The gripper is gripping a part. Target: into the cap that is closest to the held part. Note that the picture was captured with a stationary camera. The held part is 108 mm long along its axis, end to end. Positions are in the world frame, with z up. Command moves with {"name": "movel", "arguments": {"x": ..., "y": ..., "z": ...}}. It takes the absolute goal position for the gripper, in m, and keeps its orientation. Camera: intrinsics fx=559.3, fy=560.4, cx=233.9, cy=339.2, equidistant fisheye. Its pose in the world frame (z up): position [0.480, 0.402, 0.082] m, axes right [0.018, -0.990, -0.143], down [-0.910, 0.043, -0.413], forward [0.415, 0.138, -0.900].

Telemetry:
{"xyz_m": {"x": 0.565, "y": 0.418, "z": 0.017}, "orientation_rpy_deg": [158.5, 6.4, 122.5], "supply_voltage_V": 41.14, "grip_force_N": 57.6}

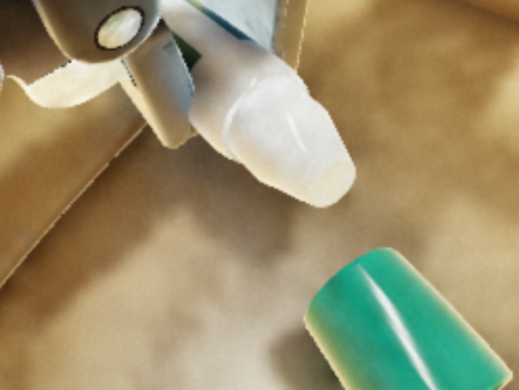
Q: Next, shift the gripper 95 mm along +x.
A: {"name": "movel", "arguments": {"x": 0.660, "y": 0.418, "z": 0.017}}

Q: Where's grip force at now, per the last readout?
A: 57.6 N
